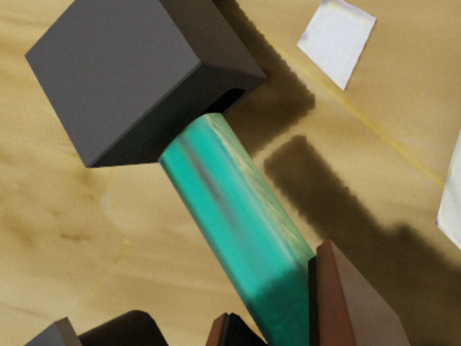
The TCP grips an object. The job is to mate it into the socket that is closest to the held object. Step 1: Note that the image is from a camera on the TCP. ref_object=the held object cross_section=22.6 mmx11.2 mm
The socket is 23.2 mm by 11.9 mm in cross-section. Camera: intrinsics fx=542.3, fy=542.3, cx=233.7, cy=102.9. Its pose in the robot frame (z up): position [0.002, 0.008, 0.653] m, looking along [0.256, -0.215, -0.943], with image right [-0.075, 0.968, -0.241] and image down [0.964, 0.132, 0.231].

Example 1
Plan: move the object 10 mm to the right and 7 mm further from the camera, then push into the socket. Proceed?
No. Turn the object 7 deg clockwise, as seen from its tail end. Then make that move, and slide it straight in.
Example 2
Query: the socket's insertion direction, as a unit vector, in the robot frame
[-0.63, -0.69, -0.35]
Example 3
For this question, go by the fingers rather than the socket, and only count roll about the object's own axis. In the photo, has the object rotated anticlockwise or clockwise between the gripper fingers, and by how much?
It has rotated 11° anticlockwise between the fingers.
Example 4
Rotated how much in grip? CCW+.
+11°
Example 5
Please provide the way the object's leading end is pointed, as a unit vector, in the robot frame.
[-0.62, -0.69, -0.37]
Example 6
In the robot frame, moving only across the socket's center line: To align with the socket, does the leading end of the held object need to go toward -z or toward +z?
-z
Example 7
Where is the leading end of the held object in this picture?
(186, 132)
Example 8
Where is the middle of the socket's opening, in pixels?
(213, 112)
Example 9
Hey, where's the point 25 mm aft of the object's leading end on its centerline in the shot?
(232, 205)
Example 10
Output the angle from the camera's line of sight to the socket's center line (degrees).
71
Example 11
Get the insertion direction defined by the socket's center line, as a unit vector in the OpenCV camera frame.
[-0.54, -0.78, 0.32]
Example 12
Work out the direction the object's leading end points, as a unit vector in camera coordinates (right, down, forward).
[-0.53, -0.78, 0.34]
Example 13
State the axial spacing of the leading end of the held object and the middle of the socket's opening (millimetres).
3
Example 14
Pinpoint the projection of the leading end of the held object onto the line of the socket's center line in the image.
(218, 120)
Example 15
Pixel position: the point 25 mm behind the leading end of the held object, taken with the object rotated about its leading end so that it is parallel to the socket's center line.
(232, 205)
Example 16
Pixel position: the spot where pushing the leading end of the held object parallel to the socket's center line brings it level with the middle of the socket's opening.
(180, 124)
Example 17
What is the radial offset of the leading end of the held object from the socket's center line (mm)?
12
